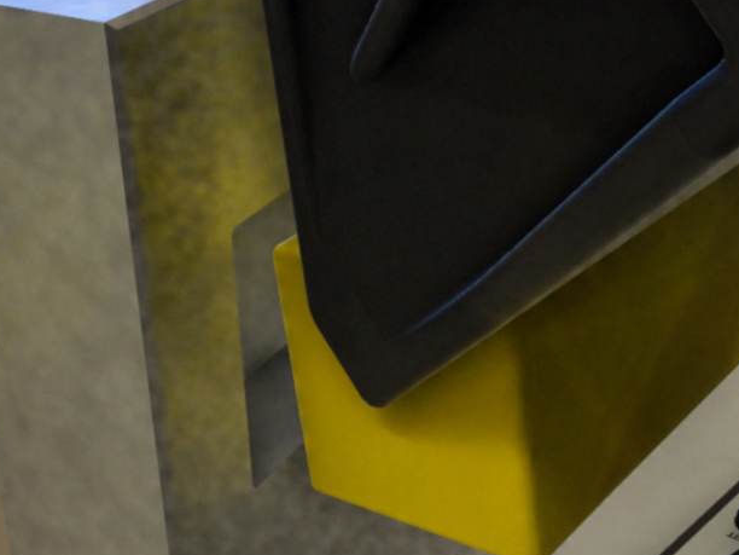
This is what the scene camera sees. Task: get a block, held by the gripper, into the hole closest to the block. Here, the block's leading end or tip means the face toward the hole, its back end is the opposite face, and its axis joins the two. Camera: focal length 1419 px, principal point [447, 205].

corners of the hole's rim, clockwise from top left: [230, 230], [495, 42], [494, 252], [253, 491]
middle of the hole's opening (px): [386, 243]
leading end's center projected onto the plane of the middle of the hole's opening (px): [394, 246]
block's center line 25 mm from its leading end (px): [635, 304]
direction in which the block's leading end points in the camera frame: [-0.79, -0.17, 0.59]
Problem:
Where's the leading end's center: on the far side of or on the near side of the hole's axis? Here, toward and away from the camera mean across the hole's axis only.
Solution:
far side
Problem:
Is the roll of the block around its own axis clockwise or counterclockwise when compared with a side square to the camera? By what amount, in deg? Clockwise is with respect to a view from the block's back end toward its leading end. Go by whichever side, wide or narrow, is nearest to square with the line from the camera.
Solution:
counterclockwise, 32.7°
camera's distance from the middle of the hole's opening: 17.2 cm
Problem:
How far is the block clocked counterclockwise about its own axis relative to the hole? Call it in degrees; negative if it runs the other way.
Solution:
1.2
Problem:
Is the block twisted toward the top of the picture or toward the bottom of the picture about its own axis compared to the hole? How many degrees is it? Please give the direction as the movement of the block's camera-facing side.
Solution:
down, 1.2°
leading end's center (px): [454, 260]
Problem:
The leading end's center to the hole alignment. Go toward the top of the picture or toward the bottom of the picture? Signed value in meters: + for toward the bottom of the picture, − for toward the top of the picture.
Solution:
-0.0002
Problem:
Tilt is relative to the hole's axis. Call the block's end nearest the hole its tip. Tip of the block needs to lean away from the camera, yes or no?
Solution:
No
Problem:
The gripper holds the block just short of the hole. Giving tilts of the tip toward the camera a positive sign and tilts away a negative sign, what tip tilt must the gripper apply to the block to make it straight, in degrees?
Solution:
+11.7°
